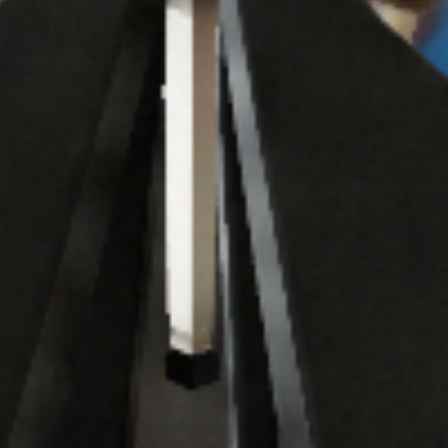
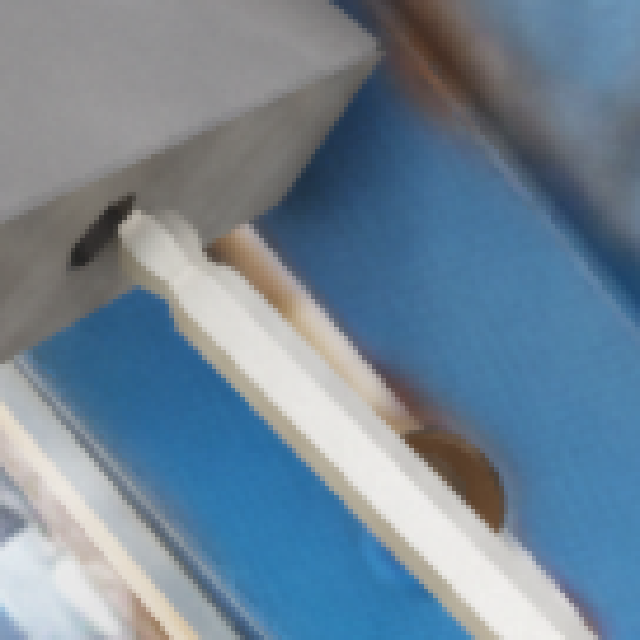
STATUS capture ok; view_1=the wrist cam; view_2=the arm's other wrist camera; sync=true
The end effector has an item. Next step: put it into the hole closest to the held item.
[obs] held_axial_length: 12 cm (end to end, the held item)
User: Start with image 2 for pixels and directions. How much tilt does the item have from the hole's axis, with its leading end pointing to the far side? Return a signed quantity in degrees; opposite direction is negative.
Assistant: 7
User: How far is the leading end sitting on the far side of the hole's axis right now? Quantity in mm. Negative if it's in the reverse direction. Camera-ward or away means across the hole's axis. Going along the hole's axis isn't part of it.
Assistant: 3
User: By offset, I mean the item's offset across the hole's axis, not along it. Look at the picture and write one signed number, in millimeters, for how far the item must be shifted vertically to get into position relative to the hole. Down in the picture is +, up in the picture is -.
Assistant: +2 mm
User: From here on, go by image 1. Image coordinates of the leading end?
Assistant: [192, 341]
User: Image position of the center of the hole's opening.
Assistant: [191, 366]
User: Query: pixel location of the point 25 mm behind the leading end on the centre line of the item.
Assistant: [192, 243]
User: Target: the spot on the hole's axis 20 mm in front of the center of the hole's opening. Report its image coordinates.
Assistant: [192, 270]
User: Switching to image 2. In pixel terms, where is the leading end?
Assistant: [132, 223]
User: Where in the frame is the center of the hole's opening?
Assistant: [100, 233]
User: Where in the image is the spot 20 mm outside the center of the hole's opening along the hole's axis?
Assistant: [326, 430]
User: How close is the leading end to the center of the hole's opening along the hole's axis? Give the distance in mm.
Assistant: 1 mm
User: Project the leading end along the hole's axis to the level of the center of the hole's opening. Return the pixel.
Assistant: [127, 218]
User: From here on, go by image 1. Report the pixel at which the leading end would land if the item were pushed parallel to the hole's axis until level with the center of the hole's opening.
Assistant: [192, 344]
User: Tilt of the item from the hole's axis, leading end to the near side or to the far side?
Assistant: Far side
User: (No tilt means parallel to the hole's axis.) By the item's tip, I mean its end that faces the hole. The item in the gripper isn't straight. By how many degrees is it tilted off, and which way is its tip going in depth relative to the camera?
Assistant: 9°, tip away from the camera
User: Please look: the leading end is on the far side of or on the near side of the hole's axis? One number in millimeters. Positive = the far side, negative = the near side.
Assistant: 3
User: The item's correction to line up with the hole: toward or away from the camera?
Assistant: Toward
